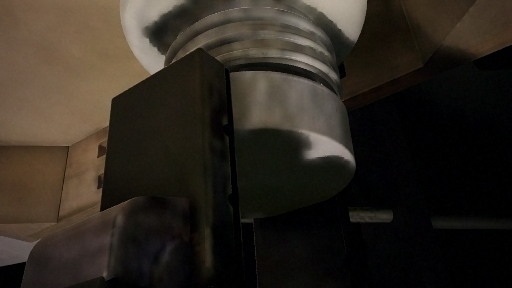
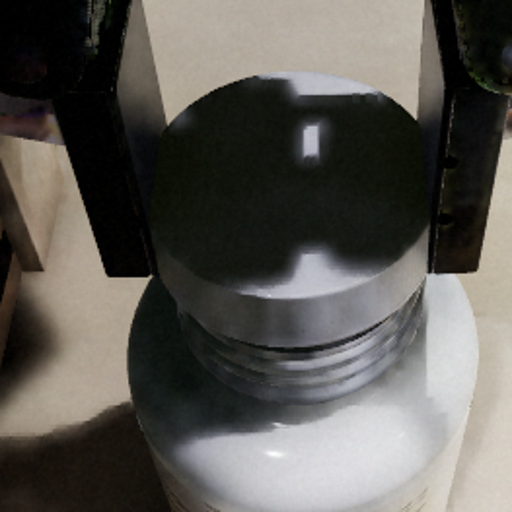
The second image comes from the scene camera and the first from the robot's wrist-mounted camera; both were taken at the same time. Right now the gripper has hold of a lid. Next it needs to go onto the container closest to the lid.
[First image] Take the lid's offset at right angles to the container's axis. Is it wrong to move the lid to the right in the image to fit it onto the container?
No
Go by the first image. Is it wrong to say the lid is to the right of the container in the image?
Yes
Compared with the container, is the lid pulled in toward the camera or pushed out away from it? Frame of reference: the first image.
Pushed out
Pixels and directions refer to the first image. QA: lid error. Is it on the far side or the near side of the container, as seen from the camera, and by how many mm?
Far side, 2 mm
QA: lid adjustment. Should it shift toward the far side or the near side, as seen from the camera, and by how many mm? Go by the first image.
Near side, 2 mm
